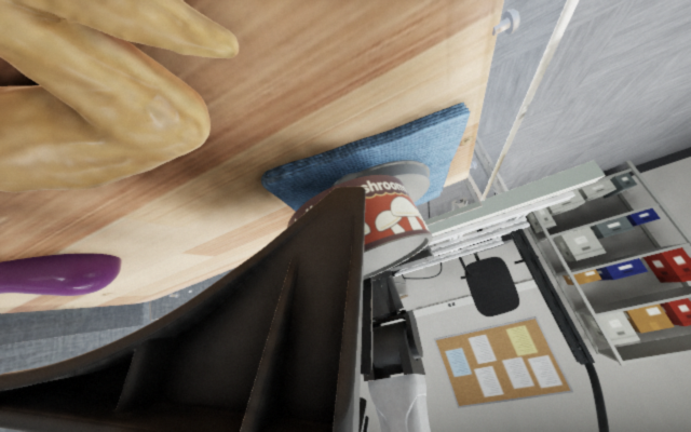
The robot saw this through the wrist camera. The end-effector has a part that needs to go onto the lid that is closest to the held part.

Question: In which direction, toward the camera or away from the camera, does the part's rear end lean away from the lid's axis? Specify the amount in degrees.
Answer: Toward, 2.3°
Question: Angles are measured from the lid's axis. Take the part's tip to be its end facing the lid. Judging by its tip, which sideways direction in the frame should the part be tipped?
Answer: Right
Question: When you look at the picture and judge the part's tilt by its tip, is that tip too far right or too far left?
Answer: The tip is too far left.
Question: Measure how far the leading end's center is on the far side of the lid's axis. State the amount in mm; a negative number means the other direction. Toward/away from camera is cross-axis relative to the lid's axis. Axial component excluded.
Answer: -26.1
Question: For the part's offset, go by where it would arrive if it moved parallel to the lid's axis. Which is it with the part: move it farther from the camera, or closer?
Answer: Move it farther from the camera, 26.1 mm.
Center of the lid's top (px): (382, 202)
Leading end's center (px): (347, 214)
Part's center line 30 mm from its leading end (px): (369, 266)
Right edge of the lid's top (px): (430, 186)
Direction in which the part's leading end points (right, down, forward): [-0.36, -0.85, 0.39]
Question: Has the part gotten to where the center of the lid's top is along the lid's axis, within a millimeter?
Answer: No
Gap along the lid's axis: 10.2 mm
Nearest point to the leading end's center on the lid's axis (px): (387, 216)
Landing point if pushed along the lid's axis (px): (342, 197)
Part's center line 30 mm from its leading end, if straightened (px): (363, 269)
